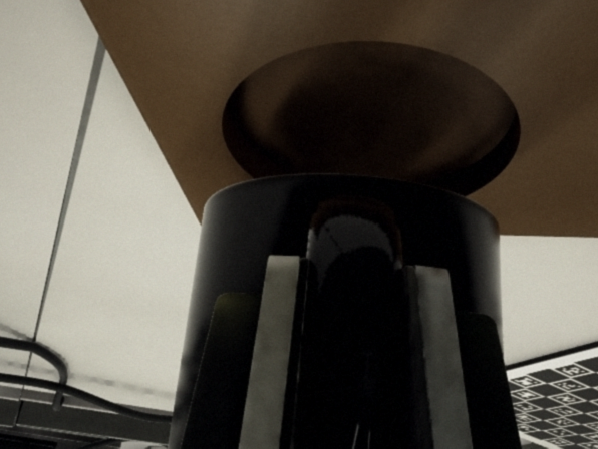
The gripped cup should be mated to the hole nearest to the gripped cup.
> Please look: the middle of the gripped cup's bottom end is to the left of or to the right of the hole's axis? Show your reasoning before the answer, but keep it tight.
Leading end at (349, 221), hole at (368, 144)
Gap along the axis ≈ 19.2 mm
Pushed straight in, it lands at (352, 165)
Its miss has a component of 14.3 px to the left
Scale that way ≈ 3.41 px/mm
Offset = 14.3 / 3.41 = 4.2 mm
Answer: left
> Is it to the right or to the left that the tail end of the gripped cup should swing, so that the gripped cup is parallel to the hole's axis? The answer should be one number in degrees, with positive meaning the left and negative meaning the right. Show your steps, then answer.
Leading end at (349, 221)
50 mm back along its center line: (338, 410)
If it were straight, that would be at (340, 405)
The difference has a component of 2.5 px to the left
At about 4.03 px/mm, that's 2.5 / 4.03 = 0.6 mm
Its tail end leans asin(0.6 / 50) = 1° that way, so its leading end points to the right
Answer: -1
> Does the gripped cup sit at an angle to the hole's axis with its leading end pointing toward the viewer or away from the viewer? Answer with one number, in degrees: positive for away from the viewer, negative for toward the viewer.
-12
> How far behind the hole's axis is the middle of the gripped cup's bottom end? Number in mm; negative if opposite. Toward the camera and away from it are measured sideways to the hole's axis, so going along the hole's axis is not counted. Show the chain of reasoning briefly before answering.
Leading end at (349, 221), hole at (368, 144)
Gap along the axis ≈ 19.2 mm
Pushed straight in, it lands at (352, 165)
Its miss has a component of 21.3 px away from the viewer
Scale that way ≈ 1.89 px/mm
Offset = 21.3 / 1.89 = 11.3 mm
Answer: 11.3
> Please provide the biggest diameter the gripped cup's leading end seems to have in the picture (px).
294 px
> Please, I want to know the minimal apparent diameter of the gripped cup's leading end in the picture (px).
81 px
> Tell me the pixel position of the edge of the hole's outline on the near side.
(374, 41)
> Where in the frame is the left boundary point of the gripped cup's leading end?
(208, 212)
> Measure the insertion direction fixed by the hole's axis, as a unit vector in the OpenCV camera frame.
[0.07, -0.84, 0.54]
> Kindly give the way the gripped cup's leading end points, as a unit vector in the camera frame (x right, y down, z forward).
[0.07, -0.93, 0.36]
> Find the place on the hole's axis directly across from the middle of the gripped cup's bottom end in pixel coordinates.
(366, 202)
